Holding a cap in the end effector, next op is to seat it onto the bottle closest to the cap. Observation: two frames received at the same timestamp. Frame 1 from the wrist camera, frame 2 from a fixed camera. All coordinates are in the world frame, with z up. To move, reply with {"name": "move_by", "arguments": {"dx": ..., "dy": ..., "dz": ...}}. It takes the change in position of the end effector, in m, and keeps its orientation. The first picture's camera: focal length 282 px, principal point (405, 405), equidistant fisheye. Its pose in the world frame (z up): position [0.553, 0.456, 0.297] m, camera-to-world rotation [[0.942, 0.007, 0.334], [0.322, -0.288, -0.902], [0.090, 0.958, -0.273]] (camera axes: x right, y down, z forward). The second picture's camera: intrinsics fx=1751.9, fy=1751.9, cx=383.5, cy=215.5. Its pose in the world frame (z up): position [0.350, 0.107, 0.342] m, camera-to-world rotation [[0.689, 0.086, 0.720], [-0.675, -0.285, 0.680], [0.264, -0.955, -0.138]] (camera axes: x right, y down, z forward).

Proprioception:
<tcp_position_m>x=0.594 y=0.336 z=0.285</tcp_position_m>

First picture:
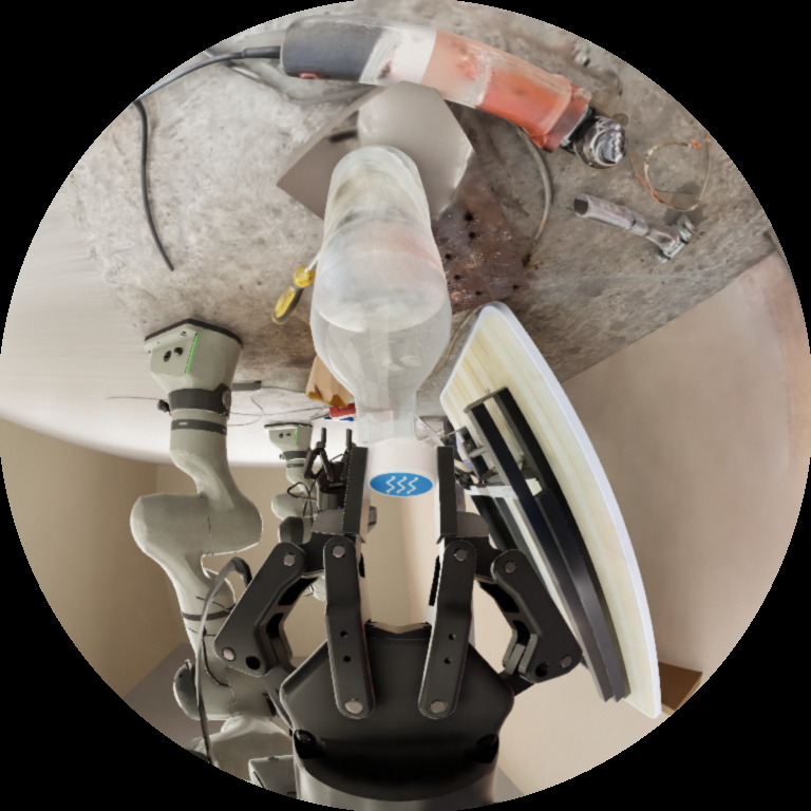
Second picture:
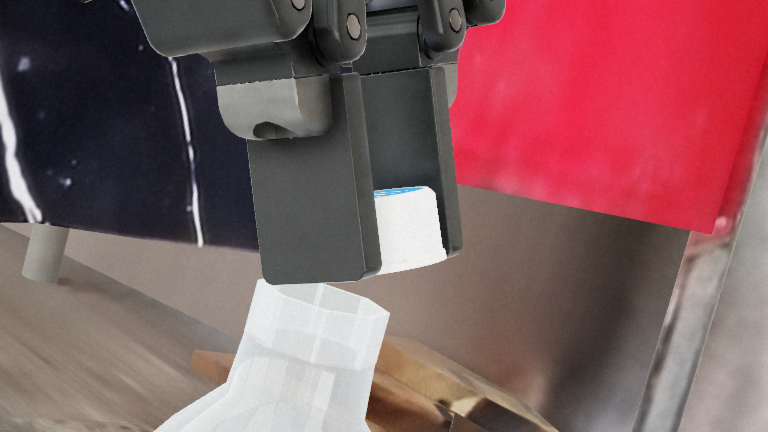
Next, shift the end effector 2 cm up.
{"name": "move_by", "arguments": {"dx": 0.000, "dy": 0.000, "dz": 0.020}}
